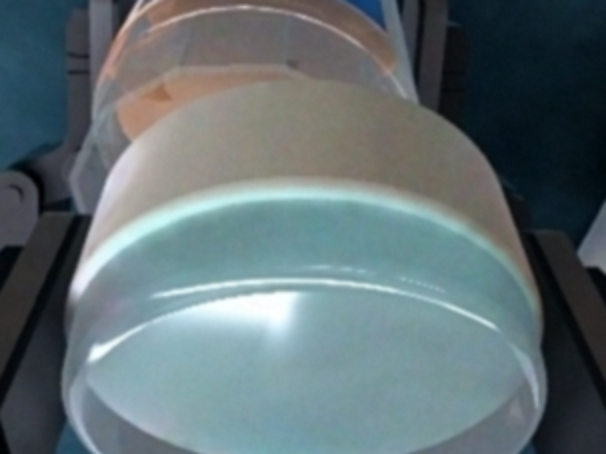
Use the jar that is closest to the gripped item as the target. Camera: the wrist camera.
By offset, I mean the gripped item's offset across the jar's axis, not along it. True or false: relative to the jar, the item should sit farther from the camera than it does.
False

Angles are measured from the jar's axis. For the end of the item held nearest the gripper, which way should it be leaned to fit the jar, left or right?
left

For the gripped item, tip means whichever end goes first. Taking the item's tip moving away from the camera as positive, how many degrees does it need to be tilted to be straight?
3°

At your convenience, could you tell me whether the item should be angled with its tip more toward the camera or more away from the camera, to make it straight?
Away

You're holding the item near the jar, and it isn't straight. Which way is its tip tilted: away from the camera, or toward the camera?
toward

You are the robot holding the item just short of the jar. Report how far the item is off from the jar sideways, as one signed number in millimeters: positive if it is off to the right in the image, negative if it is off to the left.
+9.7 mm

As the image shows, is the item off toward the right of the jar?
Yes
